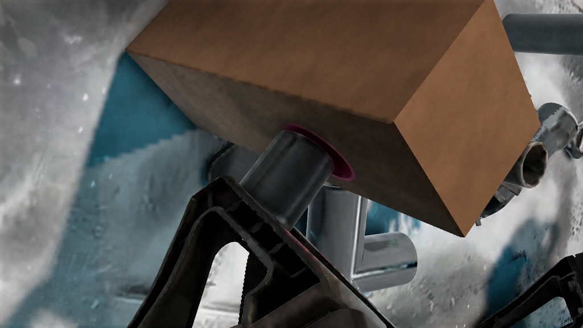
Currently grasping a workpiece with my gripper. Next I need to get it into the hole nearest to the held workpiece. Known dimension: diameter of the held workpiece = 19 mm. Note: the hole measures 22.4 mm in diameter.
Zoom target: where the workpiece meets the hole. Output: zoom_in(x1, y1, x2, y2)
zoom_in(270, 50, 420, 200)
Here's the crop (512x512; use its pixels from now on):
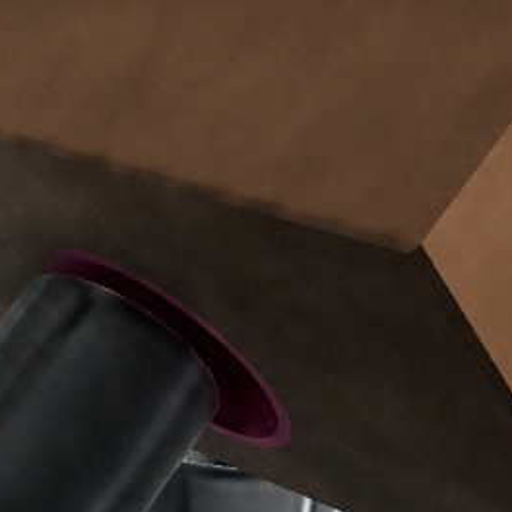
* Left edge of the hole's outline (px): (60, 266)
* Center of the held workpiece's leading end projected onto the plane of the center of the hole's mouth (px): (132, 335)
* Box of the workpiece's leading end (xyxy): [34, 265, 222, 415]
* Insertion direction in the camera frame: [0.60, -0.76, 0.24]
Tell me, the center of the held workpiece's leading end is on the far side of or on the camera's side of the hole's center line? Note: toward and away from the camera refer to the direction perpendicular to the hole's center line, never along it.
Far side
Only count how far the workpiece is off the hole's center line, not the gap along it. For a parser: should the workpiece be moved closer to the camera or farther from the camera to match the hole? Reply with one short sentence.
It should be moved closer to the camera.
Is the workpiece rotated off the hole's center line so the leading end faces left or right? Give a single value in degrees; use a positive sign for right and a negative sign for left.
-2
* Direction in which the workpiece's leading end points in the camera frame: [0.57, -0.76, 0.33]
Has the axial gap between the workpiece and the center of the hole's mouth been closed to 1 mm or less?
Yes
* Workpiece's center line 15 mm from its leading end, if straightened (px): (18, 480)
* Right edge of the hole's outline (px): (273, 434)
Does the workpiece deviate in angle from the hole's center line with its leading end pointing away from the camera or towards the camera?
Away
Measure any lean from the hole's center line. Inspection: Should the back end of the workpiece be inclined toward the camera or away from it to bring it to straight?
The back end should be inclined 5° away from the camera.
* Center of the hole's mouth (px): (167, 350)
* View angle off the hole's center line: 73°
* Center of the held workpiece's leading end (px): (127, 341)
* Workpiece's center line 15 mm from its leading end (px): (25, 480)
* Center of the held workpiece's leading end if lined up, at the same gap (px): (161, 357)
